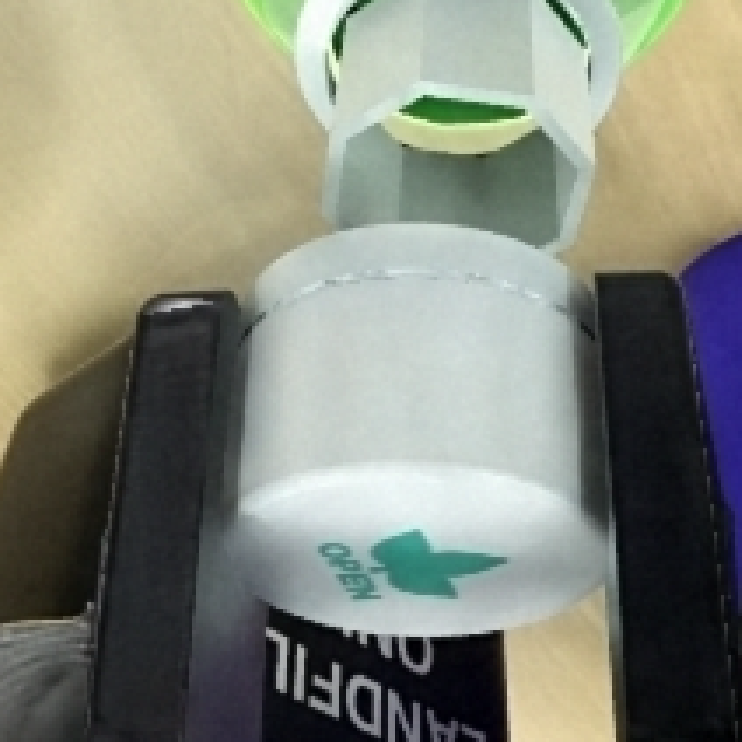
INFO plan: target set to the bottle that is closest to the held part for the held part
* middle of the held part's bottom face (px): (422, 334)
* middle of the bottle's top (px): (455, 190)
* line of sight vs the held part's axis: 55.9°
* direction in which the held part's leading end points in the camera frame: [-0.01, -0.73, 0.68]
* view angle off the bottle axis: 42.2°
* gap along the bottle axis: 14 mm
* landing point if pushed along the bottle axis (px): (427, 217)
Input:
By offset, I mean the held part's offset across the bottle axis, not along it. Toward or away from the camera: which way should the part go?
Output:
Toward the camera
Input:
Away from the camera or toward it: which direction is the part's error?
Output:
Away from the camera.
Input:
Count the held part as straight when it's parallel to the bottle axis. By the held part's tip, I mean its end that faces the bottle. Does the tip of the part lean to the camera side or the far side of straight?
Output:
It leans to the camera side, by 7.5°.
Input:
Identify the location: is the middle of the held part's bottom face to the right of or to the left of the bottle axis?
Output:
left
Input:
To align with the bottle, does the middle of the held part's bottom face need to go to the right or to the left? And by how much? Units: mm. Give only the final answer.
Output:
right, 2 mm
